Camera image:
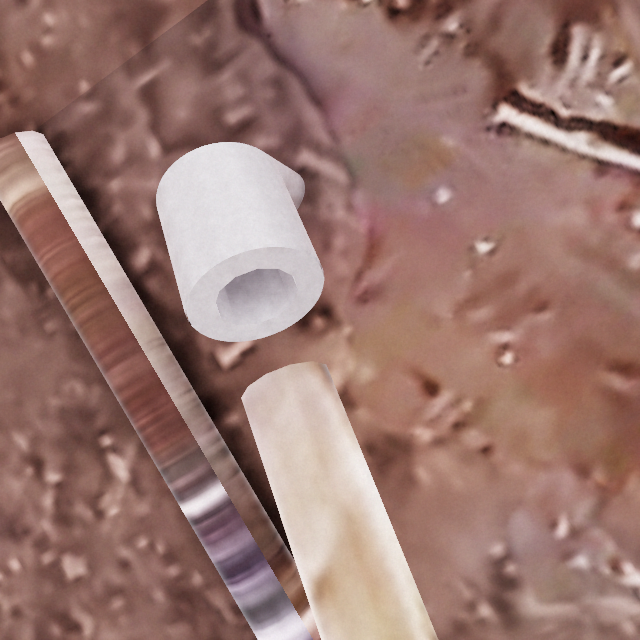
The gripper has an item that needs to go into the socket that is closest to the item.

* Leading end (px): (285, 385)
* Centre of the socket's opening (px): (257, 297)
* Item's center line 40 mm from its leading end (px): (360, 588)
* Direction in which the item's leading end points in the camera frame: [-0.35, -0.83, 0.44]
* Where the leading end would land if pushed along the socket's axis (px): (251, 286)
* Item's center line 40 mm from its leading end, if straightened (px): (356, 584)
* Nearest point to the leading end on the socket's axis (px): (291, 395)
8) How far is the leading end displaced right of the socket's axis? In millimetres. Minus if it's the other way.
-0.4
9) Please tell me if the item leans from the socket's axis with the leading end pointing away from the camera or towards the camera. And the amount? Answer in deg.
Towards, 8°
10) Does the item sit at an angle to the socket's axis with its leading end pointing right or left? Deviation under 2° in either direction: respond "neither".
neither
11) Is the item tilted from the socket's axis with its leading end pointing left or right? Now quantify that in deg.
Left, 1°
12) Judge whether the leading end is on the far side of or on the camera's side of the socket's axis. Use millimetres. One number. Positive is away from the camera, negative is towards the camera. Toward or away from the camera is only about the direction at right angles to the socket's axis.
-4.7
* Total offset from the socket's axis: 4.7 mm
